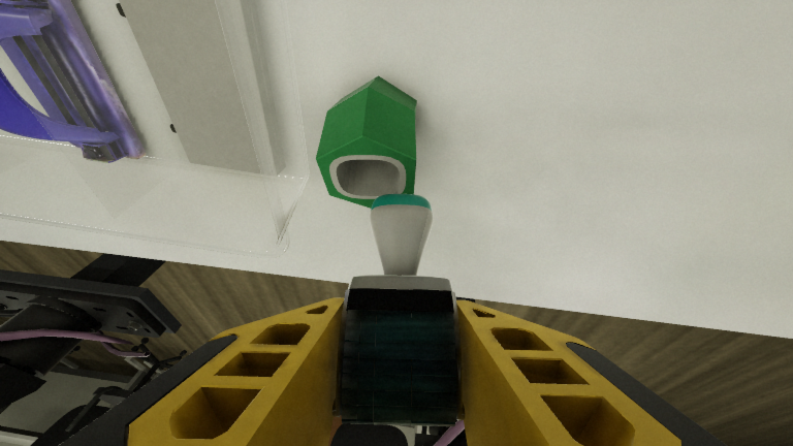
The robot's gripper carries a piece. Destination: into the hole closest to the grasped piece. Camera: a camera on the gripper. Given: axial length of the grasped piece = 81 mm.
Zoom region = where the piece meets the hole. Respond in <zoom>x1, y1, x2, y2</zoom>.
<zoom>220, 56, 610, 446</zoom>
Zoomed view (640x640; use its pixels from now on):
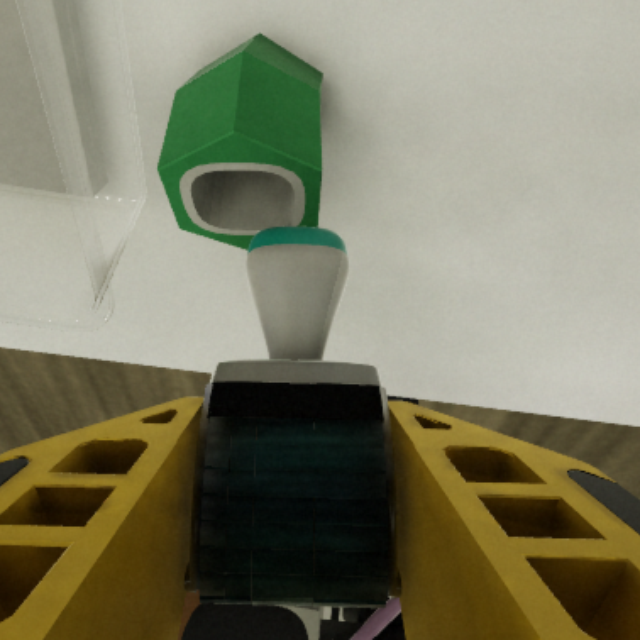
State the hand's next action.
Move the piece 15.5 mm left and 4.8 mm closer to the camera. Then guide it straight in.
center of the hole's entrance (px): (244, 202)
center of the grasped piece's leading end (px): (297, 243)
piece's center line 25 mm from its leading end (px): (296, 324)
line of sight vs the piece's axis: 53 degrees
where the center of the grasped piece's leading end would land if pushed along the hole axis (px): (297, 216)
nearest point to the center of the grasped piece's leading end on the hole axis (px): (241, 229)
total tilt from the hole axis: 1 degree
